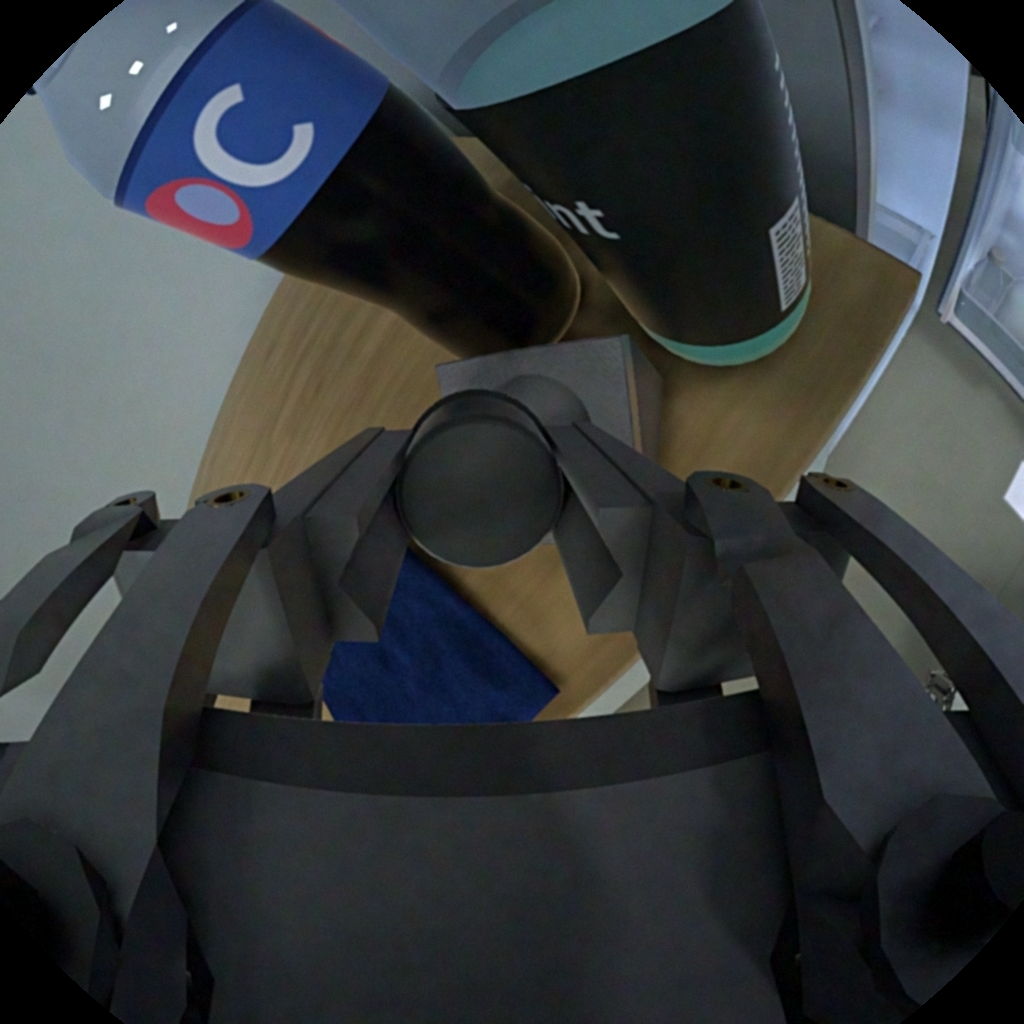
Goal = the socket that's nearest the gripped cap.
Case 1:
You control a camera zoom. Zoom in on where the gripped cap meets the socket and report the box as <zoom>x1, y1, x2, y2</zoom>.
<zoom>390, 270, 730, 610</zoom>
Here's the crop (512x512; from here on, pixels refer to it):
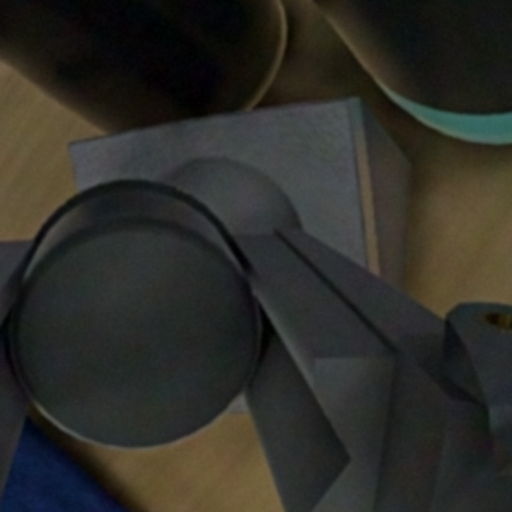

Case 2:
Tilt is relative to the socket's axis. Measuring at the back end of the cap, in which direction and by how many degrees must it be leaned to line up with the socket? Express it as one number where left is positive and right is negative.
+23°

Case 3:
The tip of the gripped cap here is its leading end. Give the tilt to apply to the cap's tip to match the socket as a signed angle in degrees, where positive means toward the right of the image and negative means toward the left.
+23°
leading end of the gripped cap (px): [132, 289]
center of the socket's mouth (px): [213, 248]
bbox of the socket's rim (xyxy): [128, 156, 305, 334]
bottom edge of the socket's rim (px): [212, 334]
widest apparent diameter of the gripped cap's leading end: 220 px
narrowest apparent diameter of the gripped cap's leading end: 209 px
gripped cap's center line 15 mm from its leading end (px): [134, 318]
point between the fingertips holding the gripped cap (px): [134, 298]
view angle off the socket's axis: 21 deg
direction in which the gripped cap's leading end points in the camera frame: [-0.09, -0.40, 0.91]
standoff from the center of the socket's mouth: 3.18 cm
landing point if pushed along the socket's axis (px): [189, 245]
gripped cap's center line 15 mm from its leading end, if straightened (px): [95, 318]
